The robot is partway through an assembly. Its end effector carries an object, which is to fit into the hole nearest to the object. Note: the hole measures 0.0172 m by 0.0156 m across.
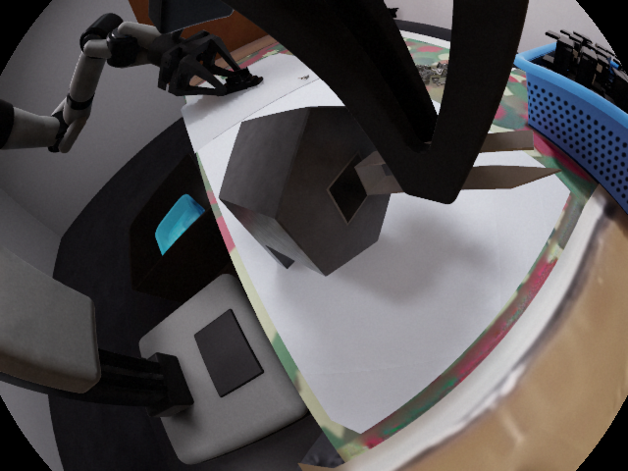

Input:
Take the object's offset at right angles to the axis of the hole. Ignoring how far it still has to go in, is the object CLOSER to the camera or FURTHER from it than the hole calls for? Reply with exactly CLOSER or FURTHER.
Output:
FURTHER
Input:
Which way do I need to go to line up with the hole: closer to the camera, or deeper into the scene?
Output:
Closer to the camera.
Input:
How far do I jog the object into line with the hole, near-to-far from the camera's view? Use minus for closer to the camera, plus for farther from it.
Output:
-5.2 mm
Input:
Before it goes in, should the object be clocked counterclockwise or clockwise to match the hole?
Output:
counterclockwise
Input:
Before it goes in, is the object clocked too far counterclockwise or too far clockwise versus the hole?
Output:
clockwise
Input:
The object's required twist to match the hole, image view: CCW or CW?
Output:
CCW
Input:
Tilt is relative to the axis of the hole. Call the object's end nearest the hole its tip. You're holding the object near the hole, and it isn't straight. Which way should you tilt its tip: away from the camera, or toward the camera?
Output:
toward
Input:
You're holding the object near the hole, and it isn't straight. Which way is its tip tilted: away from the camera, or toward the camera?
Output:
away
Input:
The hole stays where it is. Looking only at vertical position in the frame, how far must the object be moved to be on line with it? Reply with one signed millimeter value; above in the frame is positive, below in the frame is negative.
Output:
-6.0 mm
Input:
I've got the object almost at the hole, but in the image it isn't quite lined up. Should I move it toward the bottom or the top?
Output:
bottom
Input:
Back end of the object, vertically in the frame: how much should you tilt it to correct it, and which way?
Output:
12°, down
